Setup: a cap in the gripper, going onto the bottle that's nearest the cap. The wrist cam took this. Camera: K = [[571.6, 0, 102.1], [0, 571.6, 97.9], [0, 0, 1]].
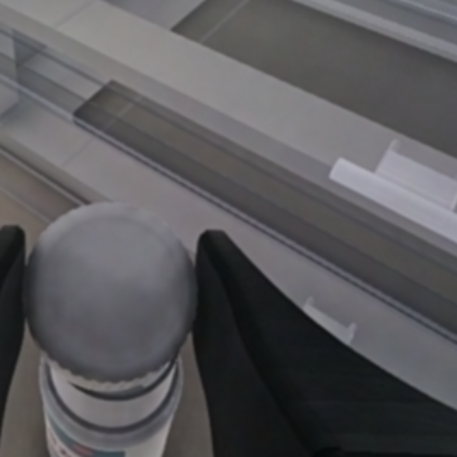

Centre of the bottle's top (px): (114, 330)
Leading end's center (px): (106, 304)
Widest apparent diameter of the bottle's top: 134 px
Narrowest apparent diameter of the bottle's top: 129 px
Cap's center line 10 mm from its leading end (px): (108, 293)
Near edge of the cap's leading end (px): (98, 391)
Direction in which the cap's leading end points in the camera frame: [-0.04, 0.53, 0.85]
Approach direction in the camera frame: [-0.03, 0.73, 0.68]
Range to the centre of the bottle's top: 14.3 cm
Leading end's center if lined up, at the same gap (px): (115, 316)
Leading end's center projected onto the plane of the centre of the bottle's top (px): (105, 318)
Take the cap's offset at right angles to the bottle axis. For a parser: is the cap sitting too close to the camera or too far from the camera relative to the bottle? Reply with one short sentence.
It is too far from the camera.
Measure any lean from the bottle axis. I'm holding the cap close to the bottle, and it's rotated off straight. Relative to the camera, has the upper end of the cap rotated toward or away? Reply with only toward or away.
toward
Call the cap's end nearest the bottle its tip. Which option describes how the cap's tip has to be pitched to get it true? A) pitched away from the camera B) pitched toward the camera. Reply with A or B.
B
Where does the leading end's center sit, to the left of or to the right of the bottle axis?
Left
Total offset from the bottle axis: 3.5 mm
